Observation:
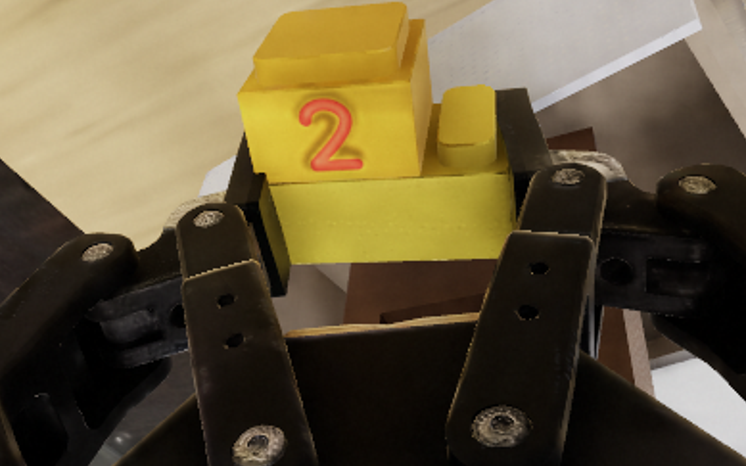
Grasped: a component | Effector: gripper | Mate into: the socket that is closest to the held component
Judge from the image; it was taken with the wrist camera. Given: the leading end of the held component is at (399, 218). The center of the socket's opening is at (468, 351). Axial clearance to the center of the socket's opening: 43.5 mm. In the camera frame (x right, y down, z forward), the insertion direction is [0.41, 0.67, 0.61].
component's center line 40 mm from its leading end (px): (375, 40)
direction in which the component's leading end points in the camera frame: [0.14, 0.85, 0.51]
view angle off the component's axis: 58 degrees
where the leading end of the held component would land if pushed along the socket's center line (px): (465, 335)
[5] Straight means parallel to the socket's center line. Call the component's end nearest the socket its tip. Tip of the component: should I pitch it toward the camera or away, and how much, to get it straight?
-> Away, 6°
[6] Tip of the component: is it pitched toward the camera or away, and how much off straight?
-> Toward, 6°
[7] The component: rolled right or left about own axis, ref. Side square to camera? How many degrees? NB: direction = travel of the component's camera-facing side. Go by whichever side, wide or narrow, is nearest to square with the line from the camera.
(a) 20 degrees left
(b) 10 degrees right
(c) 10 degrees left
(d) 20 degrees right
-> c
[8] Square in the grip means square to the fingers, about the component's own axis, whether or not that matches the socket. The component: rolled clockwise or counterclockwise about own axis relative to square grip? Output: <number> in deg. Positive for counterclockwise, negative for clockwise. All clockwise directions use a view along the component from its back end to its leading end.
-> -7
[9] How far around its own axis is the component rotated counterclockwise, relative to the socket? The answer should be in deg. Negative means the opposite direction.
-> 1
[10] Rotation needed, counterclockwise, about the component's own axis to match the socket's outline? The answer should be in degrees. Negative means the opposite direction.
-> -1
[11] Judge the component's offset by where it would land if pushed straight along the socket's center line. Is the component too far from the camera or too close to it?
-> Too far from the camera, by 4.8 mm.
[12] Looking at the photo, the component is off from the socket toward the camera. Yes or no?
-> No
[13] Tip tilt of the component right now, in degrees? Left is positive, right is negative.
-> +18°
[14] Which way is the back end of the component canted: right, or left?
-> It's canted right.
